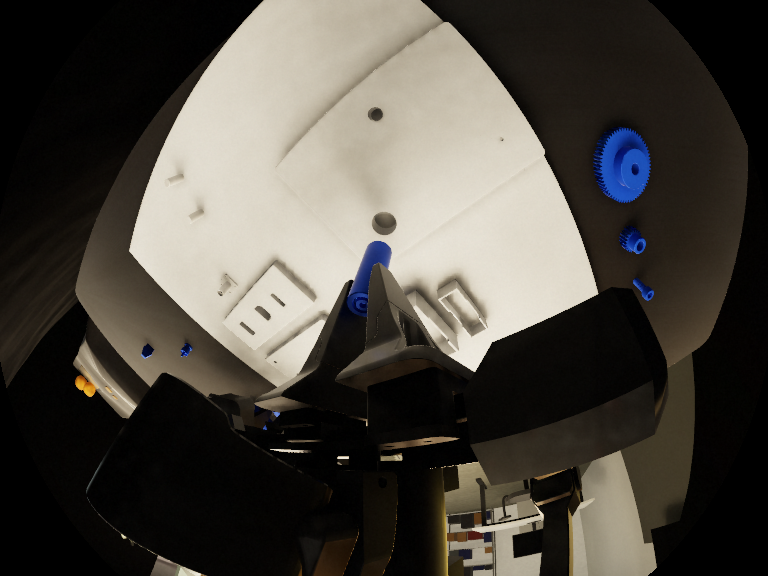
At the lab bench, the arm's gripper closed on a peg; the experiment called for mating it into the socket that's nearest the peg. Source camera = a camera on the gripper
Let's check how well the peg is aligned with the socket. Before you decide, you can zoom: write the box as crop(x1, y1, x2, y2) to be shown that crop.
crop(330, 170, 470, 310)
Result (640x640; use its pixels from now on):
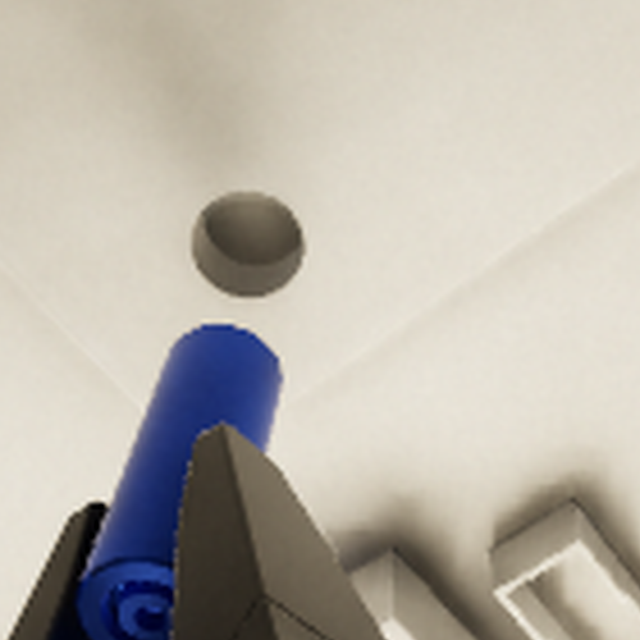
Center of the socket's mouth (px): (247, 245)
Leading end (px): (223, 374)
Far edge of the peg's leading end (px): (211, 421)
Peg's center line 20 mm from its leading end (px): (197, 459)
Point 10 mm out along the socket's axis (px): (240, 269)
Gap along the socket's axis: 22.8 mm
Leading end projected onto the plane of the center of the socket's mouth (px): (240, 308)
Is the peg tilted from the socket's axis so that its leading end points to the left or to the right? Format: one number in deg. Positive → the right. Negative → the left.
1.3
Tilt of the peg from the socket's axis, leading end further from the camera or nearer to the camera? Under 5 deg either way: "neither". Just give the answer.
Nearer
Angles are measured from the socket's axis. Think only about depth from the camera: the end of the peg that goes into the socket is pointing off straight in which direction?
Toward the camera
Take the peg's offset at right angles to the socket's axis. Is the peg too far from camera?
Yes
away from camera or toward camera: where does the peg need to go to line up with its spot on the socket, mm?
toward camera, 10.2 mm
